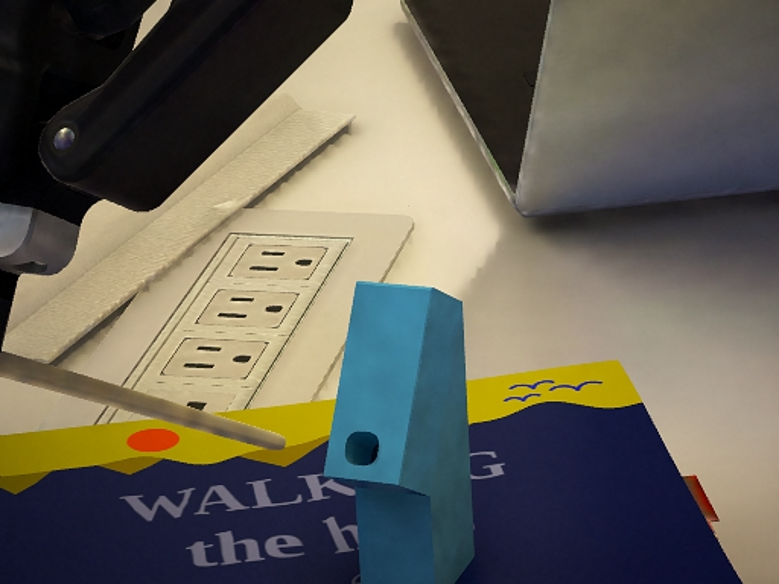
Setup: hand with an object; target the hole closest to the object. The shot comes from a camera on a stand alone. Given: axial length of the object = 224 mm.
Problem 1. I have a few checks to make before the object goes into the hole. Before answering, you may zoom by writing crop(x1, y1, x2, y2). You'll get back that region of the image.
crop(180, 340, 380, 540)
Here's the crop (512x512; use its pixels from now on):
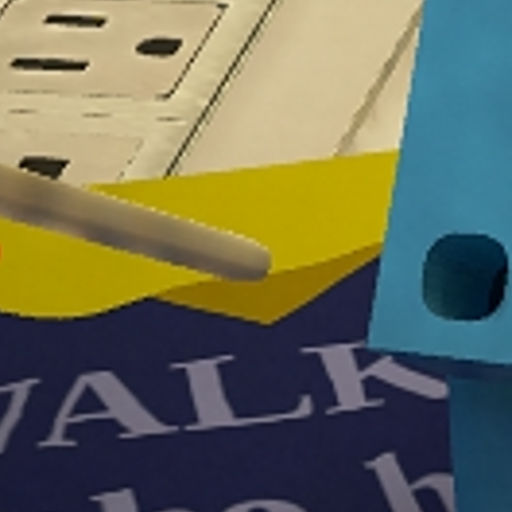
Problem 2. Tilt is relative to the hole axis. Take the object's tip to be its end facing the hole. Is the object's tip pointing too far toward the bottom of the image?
No
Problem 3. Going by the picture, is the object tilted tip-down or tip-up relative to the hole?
tip-up
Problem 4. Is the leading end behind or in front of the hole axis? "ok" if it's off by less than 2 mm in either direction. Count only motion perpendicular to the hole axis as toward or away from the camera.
behind
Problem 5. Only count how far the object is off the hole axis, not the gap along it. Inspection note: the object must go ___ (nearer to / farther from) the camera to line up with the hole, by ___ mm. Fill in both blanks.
Nearer to, 6 mm
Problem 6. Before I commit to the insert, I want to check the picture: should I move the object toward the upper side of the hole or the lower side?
Move it toward the upper side in the picture.
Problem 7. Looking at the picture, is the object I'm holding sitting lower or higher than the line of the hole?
lower
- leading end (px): (255, 263)
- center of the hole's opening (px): (464, 277)
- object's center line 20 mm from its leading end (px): (141, 230)
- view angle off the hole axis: 29°
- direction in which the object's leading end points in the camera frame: [0.46, 0.18, 0.87]
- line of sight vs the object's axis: 30°
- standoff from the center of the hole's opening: 26 mm
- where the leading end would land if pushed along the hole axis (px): (393, 312)
